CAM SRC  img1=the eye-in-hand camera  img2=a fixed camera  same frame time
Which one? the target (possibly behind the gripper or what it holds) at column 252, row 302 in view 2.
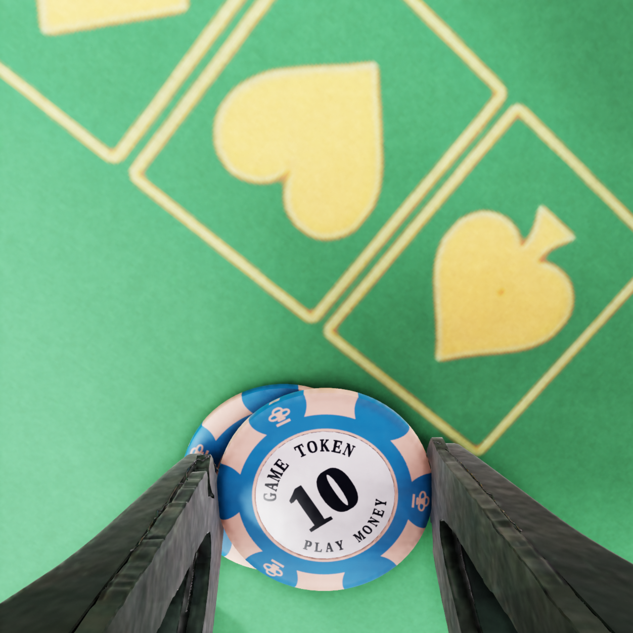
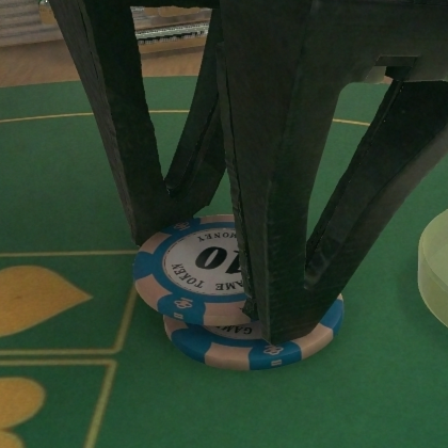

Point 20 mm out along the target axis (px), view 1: x=283, y=551
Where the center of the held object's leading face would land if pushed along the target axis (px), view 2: x=224, y=291
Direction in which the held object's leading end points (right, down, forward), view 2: [0.04, 0.86, 0.50]

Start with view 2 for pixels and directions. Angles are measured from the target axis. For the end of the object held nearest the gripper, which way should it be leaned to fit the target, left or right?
left

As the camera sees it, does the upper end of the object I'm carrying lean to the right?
Yes
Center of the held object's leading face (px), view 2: x=222, y=271

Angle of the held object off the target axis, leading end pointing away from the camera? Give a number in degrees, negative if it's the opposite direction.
3

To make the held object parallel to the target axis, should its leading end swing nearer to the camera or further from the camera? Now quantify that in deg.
Nearer, 3°
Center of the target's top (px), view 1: x=282, y=485
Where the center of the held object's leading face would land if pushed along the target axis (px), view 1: x=322, y=473
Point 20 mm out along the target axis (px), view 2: x=247, y=223
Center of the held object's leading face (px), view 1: x=324, y=487
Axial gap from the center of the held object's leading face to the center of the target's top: 5.3 mm

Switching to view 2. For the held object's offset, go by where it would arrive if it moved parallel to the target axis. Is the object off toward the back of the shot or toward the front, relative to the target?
Toward the back

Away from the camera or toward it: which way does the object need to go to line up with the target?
toward

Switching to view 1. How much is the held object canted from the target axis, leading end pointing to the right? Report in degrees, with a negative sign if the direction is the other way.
4

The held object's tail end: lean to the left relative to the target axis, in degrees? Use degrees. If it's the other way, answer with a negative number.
4
